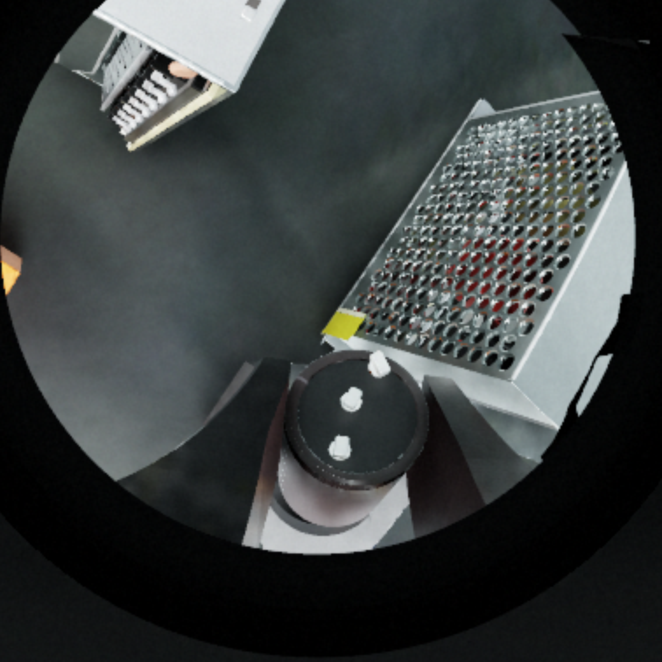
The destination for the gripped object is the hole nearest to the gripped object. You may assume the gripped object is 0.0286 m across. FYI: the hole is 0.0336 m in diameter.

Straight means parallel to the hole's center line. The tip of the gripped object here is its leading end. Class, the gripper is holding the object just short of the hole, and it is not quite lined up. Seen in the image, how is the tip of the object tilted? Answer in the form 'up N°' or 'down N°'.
down 25°
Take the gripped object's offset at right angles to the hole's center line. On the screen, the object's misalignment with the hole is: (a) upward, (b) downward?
(a) upward
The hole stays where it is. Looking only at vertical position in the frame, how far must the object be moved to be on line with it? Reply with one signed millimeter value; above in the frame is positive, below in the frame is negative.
-2 mm
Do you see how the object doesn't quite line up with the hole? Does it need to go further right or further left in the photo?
It needs to go further left.
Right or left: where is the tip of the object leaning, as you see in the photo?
left
